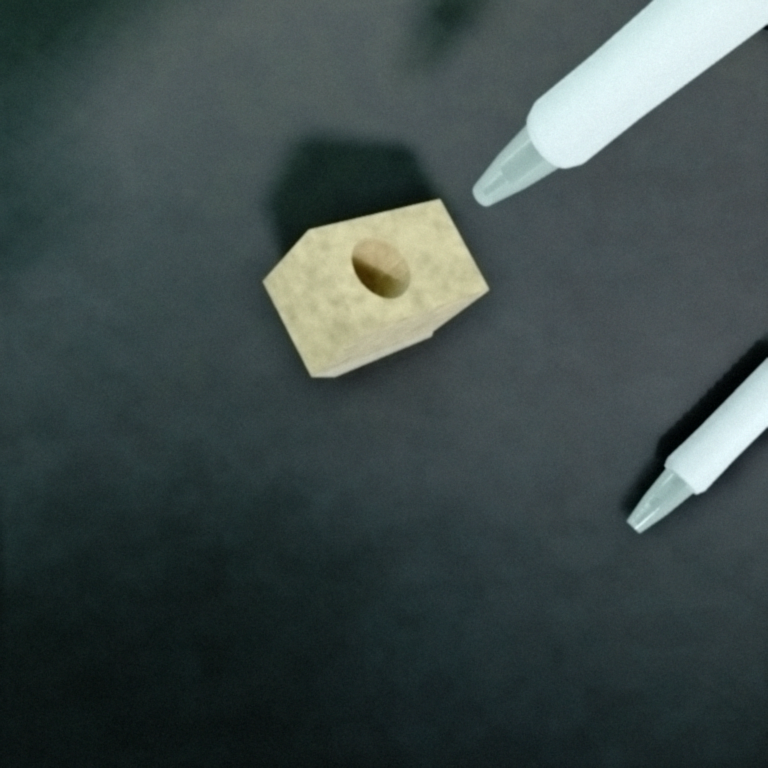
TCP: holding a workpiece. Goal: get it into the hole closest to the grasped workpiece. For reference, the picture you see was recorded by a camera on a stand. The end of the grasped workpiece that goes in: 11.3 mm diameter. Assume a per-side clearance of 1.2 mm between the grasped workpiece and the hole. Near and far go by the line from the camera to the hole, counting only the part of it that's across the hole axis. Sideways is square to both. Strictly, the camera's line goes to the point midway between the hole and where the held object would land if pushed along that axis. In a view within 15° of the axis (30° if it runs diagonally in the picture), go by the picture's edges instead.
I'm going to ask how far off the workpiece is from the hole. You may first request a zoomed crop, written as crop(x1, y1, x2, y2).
crop(290, 0, 750, 460)
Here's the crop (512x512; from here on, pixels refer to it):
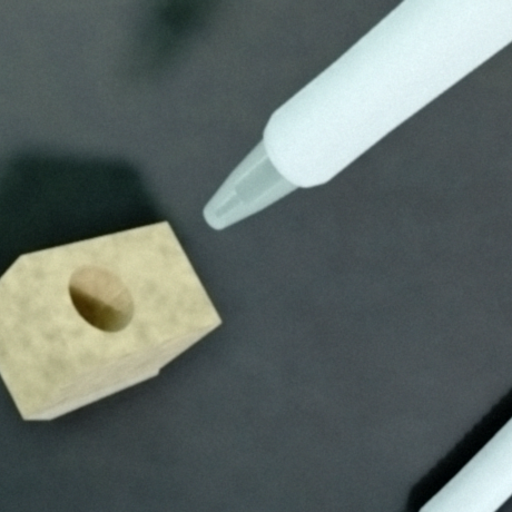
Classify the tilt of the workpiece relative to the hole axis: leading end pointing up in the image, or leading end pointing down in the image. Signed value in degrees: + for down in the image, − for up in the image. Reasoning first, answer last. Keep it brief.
Leading end at (214, 217)
30 mm back along its center line: (362, 97)
If it were straight, that would be at (356, 91)
The difference has a component of 8.0 px down in the image
At about 7.79 px/mm, that's 8.0 / 7.79 = 1.0 mm
Its rear end leans asin(1.0 / 30) = 2° that way, so its leading end points up in the image
So: -2
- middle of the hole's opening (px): (101, 297)
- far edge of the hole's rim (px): (122, 280)
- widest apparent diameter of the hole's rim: 77 px
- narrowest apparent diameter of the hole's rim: 55 px
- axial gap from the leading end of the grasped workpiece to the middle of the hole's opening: 30.5 mm
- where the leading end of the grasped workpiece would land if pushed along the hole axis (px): (109, 309)
